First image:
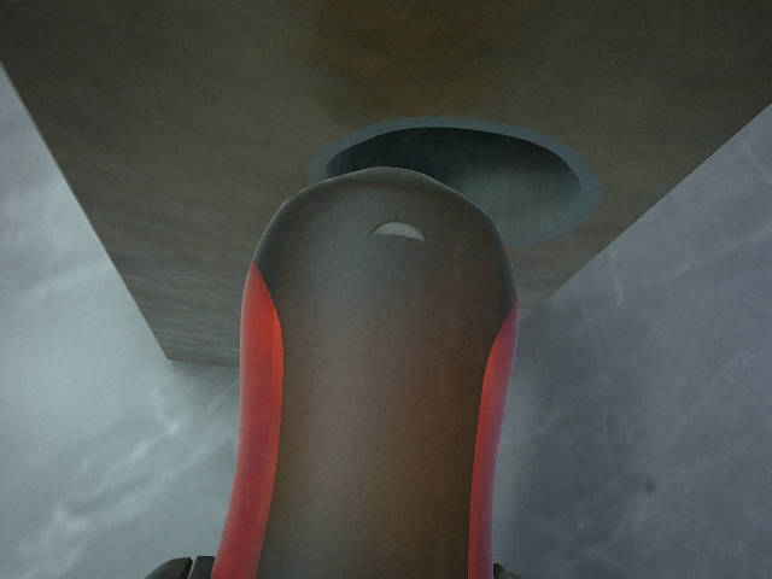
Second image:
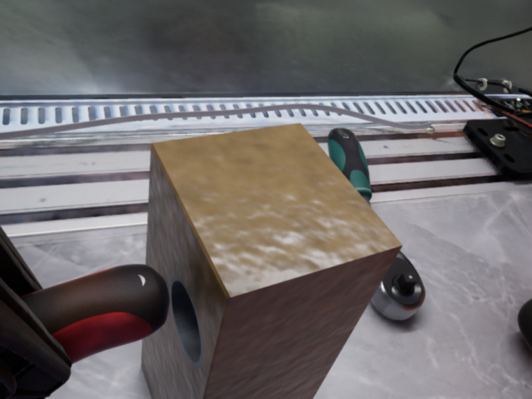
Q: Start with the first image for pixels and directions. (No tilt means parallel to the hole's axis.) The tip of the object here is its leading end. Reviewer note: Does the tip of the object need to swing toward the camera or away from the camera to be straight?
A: The tip needs to swing 6° away from the camera.
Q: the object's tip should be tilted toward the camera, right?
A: no
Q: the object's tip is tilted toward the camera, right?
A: yes
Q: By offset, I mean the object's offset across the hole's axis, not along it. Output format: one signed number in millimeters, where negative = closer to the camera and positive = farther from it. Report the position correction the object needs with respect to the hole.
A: 9.1
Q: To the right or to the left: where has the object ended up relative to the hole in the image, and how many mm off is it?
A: To the left, 4.8 mm
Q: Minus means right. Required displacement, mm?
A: -4.8 mm
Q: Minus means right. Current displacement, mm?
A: 4.8 mm
